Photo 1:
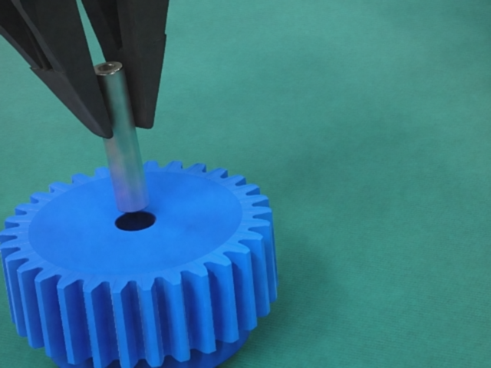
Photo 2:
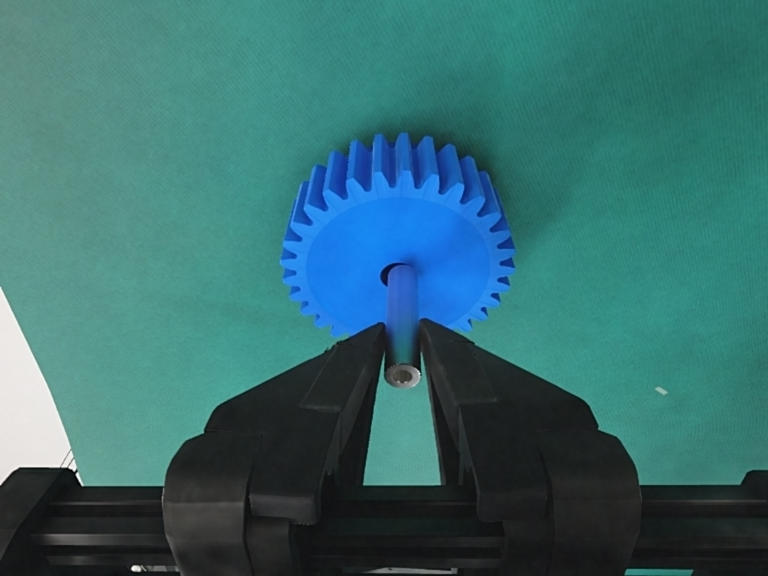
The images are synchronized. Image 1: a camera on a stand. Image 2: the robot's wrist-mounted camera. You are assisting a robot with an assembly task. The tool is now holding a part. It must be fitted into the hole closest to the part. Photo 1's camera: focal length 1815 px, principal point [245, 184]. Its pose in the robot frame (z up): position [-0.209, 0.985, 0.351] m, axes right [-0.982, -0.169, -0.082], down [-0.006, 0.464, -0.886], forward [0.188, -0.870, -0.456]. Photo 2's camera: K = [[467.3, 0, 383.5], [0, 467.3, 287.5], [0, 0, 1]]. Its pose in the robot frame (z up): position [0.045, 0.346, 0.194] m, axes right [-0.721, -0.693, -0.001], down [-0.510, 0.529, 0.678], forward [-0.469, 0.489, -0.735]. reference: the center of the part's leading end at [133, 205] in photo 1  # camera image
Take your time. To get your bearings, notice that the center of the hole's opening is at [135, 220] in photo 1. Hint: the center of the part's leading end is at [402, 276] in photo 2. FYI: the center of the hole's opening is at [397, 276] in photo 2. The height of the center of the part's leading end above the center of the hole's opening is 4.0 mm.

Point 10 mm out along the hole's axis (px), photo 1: [132, 196]
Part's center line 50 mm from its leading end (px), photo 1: [107, 76]
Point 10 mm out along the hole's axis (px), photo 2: [398, 292]
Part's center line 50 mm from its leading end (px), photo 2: [402, 368]
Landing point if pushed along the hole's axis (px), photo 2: [402, 269]
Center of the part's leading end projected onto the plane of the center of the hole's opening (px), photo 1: [134, 215]

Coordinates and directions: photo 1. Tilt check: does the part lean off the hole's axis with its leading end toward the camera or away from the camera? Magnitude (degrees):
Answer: Toward, 3°

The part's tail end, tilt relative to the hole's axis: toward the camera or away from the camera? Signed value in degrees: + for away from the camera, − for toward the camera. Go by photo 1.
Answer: 3

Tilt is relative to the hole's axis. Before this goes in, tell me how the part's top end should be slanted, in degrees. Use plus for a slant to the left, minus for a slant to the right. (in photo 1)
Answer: -4°

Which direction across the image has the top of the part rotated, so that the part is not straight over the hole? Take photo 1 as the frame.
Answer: Left

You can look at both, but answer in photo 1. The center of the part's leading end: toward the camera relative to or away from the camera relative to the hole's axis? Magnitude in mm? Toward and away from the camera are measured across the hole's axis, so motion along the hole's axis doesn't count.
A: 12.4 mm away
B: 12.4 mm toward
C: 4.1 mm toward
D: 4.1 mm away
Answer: D

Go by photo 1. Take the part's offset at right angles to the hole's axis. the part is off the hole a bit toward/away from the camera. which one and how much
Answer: away, 4.1 mm
